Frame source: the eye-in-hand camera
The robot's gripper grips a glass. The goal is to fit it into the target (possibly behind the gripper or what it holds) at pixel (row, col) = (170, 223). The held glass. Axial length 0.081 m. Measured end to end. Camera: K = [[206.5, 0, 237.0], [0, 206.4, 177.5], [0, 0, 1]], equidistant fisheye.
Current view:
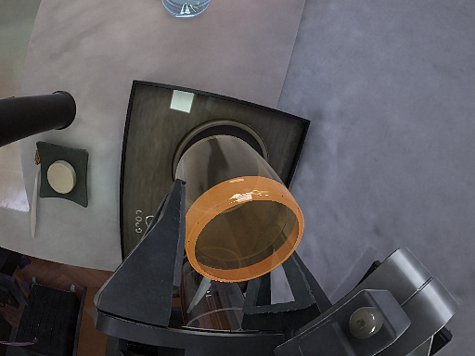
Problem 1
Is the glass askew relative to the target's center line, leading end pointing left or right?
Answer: right
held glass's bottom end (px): [219, 177]
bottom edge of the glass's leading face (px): [221, 213]
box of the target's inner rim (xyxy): [177, 124, 265, 209]
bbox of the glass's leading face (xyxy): [175, 135, 260, 213]
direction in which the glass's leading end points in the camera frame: [-0.26, -0.43, 0.86]
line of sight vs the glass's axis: 28 degrees
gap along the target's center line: 19 mm
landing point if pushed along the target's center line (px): [214, 169]
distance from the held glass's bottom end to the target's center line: 8 mm
